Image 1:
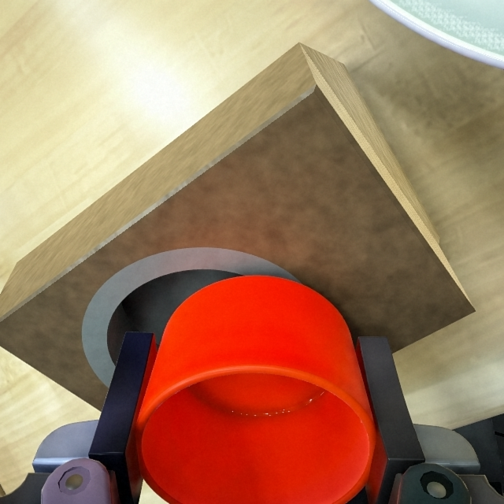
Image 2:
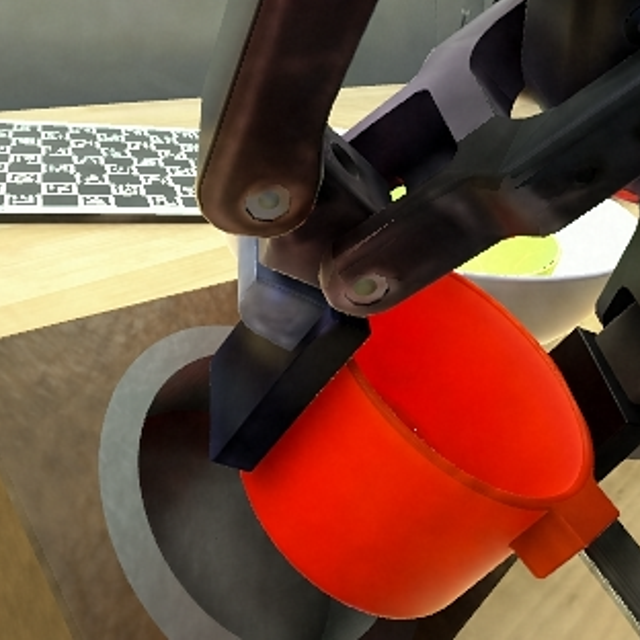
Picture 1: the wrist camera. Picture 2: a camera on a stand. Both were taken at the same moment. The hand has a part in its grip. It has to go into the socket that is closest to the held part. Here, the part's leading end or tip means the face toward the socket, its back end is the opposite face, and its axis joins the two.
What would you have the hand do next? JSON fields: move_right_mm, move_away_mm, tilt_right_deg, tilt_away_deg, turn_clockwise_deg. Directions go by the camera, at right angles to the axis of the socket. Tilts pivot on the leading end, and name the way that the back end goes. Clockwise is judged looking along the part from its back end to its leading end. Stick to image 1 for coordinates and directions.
{"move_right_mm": -14.2, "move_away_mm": 2.6, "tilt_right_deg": 3, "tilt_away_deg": 4, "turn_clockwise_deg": 0}
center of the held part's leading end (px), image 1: [256, 347]
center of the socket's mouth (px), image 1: [205, 345]
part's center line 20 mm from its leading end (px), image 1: [255, 404]
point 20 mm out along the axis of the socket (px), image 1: [202, 404]
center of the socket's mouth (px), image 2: [276, 483]
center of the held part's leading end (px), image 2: [350, 480]
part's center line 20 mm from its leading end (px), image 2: [410, 414]
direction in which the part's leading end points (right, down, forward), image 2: [-0.50, 0.76, 0.41]
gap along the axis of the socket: 4 mm
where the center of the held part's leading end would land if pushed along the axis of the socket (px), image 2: [339, 489]
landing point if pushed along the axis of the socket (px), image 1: [256, 338]
